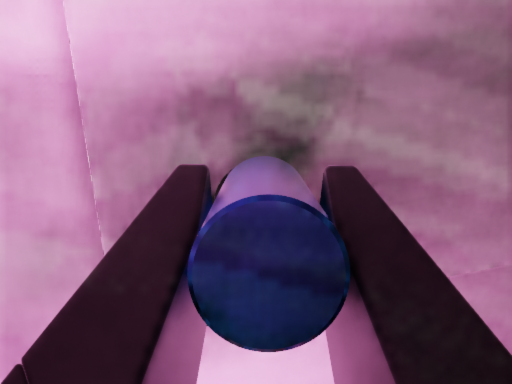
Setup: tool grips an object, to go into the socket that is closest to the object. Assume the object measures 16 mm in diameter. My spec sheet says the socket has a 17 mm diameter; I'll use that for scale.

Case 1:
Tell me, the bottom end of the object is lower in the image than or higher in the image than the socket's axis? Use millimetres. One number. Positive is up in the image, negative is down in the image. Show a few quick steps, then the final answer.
Leading end at (263, 198), socket at (256, 203)
Gap along the axis ≈ 6.8 mm
Pushed straight in, it lands at (254, 191)
Its miss has a component of 12.4 px up in the image
Scale that way ≈ 4.89 px/mm
Offset = 12.4 / 4.89 = 2.5 mm
=> 2.5
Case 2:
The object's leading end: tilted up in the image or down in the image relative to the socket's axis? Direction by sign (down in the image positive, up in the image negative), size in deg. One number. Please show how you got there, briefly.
Leading end at (263, 198)
30 mm back along its center line: (266, 233)
If it were straight, that would be at (324, 245)
The difference has a component of 15.0 px up in the image
At about 7.15 px/mm, that's 15.0 / 7.15 = 2.1 mm
Its rear end leans asin(2.1 / 30) = 4° that way, so its leading end points down in the image
=> 4
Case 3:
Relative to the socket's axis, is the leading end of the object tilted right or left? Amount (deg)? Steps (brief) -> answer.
Leading end at (263, 198)
30 mm back along its center line: (266, 233)
If it were straight, that would be at (324, 245)
The difference has a component of 56.3 px left
At about 7.08 px/mm, that's 56.3 / 7.08 = 8.0 mm
Its rear end leans asin(8.0 / 30) = 15° that way, so its leading end points right
=> Right, 15°
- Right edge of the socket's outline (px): (297, 200)
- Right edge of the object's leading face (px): (306, 197)
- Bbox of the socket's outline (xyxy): [214, 161, 297, 244]
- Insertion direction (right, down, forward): [-0.26, -0.20, 0.94]
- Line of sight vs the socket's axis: 20°
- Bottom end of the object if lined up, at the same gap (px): (265, 211)
